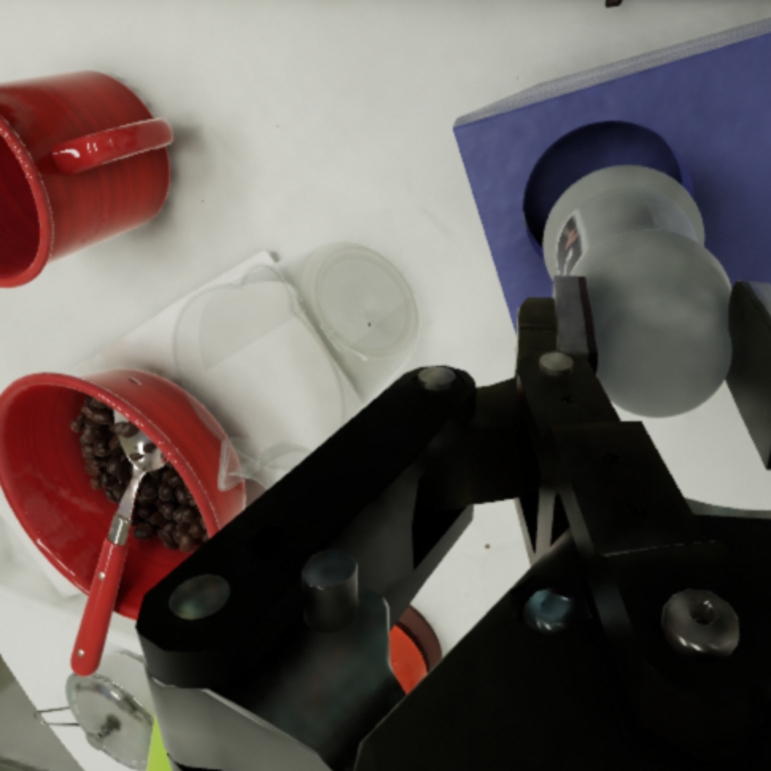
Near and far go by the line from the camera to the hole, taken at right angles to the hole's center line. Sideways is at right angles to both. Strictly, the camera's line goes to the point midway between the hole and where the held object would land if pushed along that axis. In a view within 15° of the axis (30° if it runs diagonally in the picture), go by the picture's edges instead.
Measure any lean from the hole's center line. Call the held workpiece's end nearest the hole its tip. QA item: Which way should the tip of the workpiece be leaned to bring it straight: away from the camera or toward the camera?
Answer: The tip should be leaned 3° away from the camera.

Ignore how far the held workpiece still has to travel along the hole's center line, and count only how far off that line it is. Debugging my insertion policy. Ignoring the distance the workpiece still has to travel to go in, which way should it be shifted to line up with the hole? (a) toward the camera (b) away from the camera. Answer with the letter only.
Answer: a

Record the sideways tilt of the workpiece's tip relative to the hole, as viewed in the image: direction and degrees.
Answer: Right, 3°

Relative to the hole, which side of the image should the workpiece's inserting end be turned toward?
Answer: Left
